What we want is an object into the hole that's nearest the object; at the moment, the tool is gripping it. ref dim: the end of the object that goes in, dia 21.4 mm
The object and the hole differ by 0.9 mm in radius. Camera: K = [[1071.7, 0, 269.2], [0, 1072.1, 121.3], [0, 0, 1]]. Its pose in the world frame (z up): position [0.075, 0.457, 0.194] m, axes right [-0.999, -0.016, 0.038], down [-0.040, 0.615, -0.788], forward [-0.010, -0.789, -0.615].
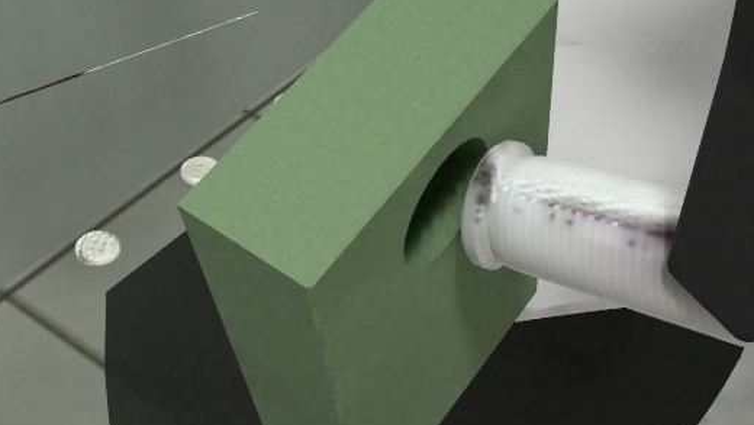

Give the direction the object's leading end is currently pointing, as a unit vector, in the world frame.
[0.77, -0.59, -0.24]

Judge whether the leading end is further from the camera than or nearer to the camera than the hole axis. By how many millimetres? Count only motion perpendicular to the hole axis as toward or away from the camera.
Further, 11.6 mm

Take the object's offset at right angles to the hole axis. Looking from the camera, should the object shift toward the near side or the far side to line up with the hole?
Near side

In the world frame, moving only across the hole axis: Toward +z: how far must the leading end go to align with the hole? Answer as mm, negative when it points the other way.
5.3

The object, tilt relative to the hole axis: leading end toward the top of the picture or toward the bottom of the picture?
Down

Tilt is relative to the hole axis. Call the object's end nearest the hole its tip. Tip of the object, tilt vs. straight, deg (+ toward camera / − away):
-8°

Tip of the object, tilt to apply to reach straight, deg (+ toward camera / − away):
8°
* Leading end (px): [491, 202]
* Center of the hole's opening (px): [446, 204]
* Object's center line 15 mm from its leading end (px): [576, 226]
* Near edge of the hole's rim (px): [423, 192]
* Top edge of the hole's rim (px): [482, 138]
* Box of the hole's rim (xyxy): [403, 137, 487, 269]
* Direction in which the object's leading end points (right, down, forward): [-0.77, -0.21, 0.60]
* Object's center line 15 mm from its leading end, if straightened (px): [572, 245]
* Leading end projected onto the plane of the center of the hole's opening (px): [478, 195]
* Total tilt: 14 degrees
